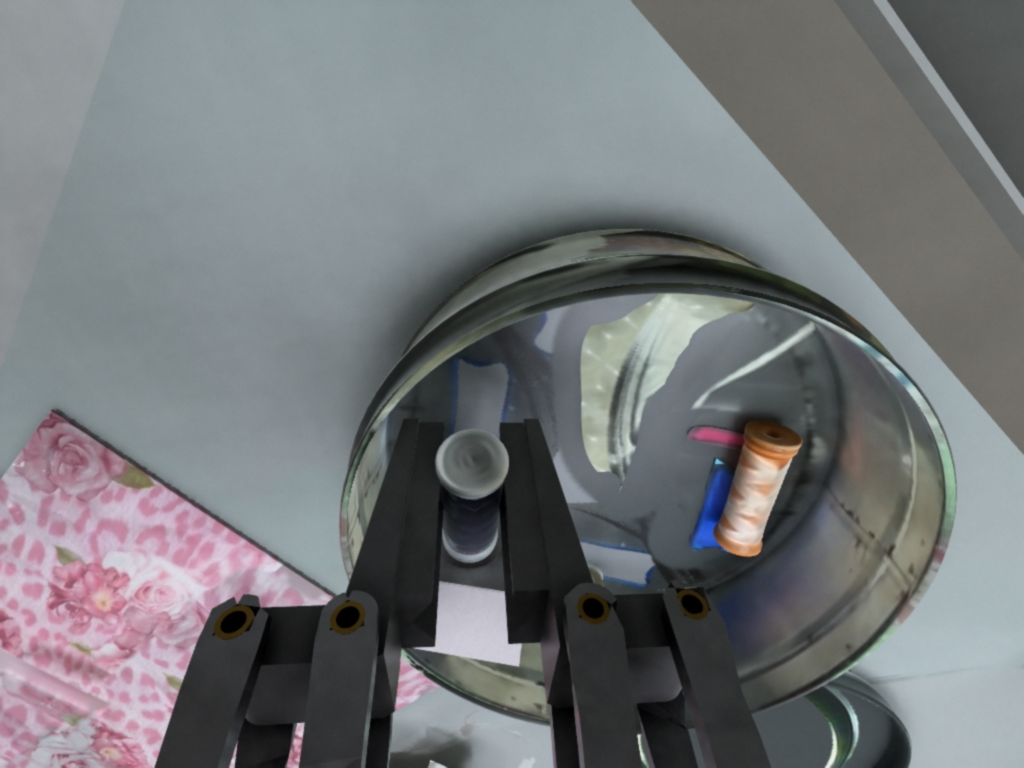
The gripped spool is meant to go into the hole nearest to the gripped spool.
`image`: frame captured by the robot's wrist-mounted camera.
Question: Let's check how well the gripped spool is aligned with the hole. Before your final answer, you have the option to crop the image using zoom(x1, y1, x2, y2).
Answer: zoom(330, 240, 660, 570)
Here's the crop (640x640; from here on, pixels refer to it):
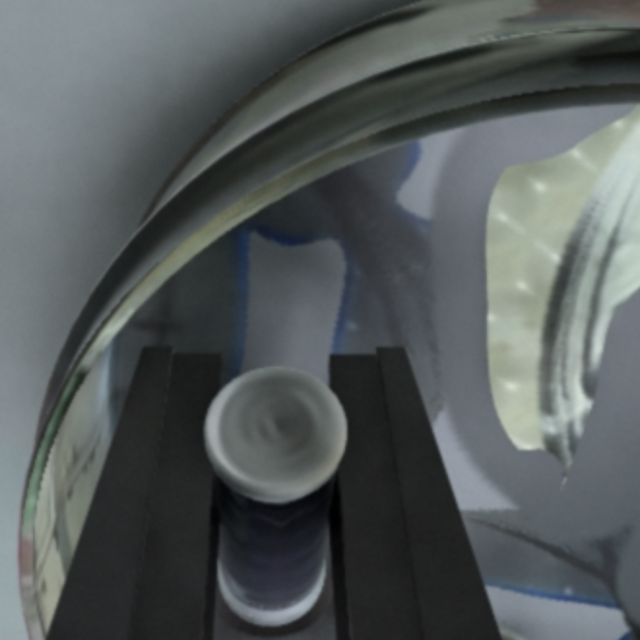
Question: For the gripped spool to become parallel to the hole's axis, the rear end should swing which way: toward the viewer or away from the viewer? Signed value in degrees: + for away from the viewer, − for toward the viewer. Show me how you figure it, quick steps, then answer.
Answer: If it were straight, the gripped spool would be seen about 45° from end-on
It's seen about 19° from end-on
Its rear end leans 45 - 19 = 26° toward the viewer, so its leading end points away from the viewer
=> 26
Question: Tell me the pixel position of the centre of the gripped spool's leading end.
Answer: [271, 572]
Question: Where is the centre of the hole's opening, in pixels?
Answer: [272, 587]
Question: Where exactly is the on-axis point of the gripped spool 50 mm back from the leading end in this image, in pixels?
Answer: [275, 453]
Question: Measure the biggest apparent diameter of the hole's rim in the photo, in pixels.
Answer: 123 px
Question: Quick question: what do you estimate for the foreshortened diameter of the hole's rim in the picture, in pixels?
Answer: 93 px
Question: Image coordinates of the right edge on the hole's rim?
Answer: [333, 586]
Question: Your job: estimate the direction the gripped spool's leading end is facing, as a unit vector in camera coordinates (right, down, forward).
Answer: [-0.08, 0.60, 0.79]
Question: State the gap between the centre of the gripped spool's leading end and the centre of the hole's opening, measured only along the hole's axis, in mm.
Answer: 4.1 mm
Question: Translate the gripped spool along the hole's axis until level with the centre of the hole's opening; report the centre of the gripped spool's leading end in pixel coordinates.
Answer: [271, 588]
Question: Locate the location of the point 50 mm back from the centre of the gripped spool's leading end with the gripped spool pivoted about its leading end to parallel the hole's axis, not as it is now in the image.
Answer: [274, 344]
